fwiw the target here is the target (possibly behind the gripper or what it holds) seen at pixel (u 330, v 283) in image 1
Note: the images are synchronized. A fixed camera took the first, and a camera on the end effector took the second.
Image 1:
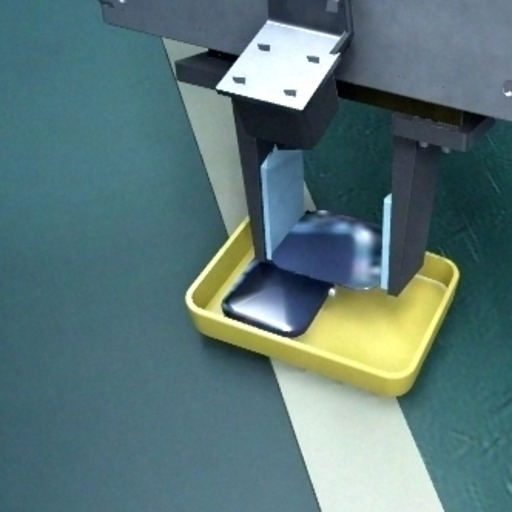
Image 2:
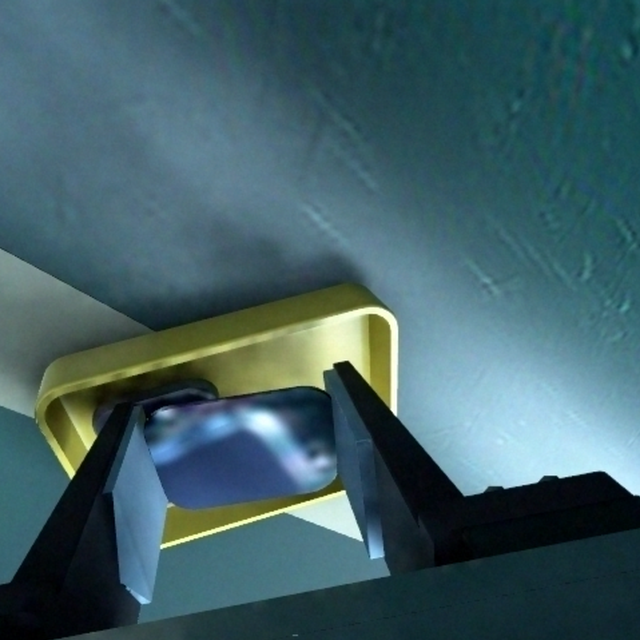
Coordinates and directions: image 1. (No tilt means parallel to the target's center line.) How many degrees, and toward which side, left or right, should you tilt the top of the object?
6.8 degrees, right
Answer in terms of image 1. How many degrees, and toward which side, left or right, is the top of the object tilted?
6.8 degrees, left
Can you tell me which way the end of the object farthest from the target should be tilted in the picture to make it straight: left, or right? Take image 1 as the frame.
Right
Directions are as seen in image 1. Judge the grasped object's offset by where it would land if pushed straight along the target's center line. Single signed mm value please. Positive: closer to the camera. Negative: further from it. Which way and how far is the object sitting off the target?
-8.1
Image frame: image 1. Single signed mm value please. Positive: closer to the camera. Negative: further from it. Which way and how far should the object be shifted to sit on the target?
8.1
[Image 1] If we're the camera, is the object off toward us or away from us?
away from us
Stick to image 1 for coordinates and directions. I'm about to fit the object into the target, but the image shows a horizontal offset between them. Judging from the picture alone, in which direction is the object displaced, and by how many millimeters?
Right, 4.2 mm.
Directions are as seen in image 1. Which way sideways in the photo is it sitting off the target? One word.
right
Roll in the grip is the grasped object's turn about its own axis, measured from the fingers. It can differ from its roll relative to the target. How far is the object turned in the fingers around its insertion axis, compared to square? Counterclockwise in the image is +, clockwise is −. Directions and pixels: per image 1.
-2.0°
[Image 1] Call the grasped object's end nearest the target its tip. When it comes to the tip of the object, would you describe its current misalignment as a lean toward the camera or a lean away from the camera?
Toward
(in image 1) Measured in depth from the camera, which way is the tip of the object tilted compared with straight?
Toward the camera
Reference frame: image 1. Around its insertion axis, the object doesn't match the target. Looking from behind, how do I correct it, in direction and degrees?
Counter-clockwise by 2.4°
